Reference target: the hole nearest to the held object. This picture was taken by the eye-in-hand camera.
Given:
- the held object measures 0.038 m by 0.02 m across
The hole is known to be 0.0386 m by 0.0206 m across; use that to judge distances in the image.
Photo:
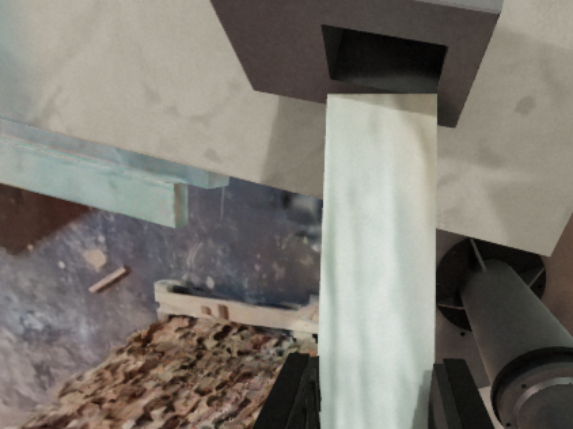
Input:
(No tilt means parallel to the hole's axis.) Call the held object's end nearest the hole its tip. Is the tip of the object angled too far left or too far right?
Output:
Too far left

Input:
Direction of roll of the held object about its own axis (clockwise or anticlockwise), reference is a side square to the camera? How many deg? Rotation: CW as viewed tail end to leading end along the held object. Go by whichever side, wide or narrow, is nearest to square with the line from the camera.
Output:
0°

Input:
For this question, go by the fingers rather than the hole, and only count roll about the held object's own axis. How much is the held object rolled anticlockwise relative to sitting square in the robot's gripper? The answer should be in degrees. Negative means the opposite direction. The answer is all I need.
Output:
-1

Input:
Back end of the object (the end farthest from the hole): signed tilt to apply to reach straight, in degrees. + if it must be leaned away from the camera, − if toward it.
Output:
-2°

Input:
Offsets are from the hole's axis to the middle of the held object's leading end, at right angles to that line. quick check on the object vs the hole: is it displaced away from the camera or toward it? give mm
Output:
away from the camera, 16.0 mm

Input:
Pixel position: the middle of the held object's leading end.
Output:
(381, 112)

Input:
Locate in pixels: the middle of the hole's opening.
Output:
(383, 64)

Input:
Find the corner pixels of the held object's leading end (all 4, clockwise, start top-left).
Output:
(327, 93), (437, 93), (427, 128), (334, 127)

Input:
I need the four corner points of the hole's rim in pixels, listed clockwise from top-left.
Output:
(320, 24), (449, 46), (435, 98), (330, 79)

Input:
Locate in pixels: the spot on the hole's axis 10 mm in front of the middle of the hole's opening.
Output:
(376, 91)

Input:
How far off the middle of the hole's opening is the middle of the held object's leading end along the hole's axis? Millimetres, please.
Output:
4.5 mm

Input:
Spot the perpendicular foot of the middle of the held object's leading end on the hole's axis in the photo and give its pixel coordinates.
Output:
(379, 76)

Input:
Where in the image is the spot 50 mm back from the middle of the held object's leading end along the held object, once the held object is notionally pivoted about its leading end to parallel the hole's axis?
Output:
(350, 237)

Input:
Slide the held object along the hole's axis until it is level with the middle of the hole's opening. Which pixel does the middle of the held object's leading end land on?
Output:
(383, 101)
